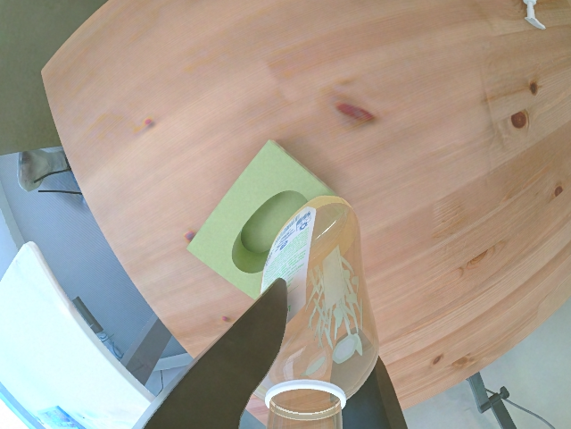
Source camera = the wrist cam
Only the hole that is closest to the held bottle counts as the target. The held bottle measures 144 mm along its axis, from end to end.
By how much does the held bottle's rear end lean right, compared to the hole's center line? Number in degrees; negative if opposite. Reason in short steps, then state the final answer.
Leading end at (308, 233)
50 mm back along its center line: (309, 271)
If it were straight, that would be at (314, 265)
The difference has a component of 4.8 px left
At about 1.82 px/mm, that's 4.8 / 1.82 = 2.6 mm
Its rear end leans asin(2.6 / 50) = 3° that way, so its leading end points right
=> -3

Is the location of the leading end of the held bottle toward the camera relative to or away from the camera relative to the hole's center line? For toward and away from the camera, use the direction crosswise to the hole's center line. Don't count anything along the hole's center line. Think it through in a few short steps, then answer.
Leading end at (308, 233), hole at (269, 234)
Gap along the axis ≈ 5.4 mm
Pushed straight in, it lands at (307, 231)
Its miss has a component of 4.3 px toward the camera
Scale that way ≈ 1.26 px/mm
Offset = 4.3 / 1.26 = 3.4 mm
=> toward

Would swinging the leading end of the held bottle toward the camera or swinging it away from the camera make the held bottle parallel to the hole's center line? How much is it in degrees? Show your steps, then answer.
If it were straight, the held bottle would be seen about 21° from end-on
It's seen about 24° from end-on
Its rear end leans 24 - 21 = 3° away from the camera, so its leading end points toward the camera
=> away, 3 degrees
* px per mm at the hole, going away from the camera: 1.3
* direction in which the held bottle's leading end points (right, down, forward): [0.07, -0.34, 0.94]
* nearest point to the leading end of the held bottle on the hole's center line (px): (268, 237)
